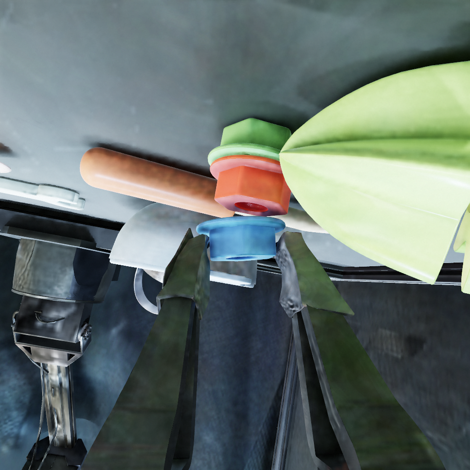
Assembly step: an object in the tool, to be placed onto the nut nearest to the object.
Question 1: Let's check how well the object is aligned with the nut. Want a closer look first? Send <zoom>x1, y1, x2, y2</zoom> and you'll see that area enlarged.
<zoom>170, 170, 330, 330</zoom>
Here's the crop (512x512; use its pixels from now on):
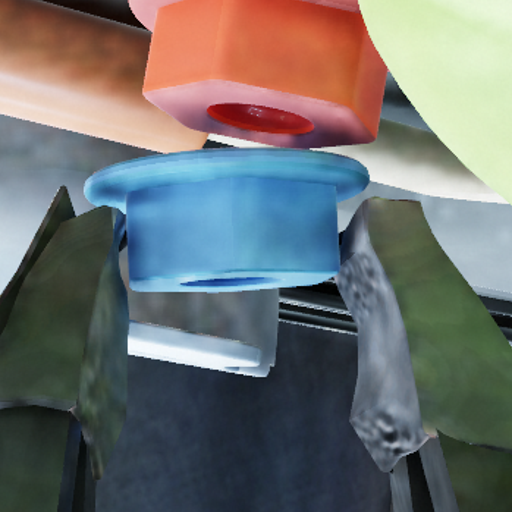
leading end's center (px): (226, 176)
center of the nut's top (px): (260, 120)
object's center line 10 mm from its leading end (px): (229, 257)
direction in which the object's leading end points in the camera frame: [-0.04, -0.99, 0.16]
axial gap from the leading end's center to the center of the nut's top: 5 mm
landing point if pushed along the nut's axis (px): (233, 135)

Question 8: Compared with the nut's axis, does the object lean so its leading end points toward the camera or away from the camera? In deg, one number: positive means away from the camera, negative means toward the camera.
1

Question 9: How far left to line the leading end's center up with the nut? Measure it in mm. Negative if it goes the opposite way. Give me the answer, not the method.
-3

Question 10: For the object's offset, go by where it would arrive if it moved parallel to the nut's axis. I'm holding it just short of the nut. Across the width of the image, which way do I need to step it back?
To the right.

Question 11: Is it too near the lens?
No

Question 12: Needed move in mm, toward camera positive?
9 mm

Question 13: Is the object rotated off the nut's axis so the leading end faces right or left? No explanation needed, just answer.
left
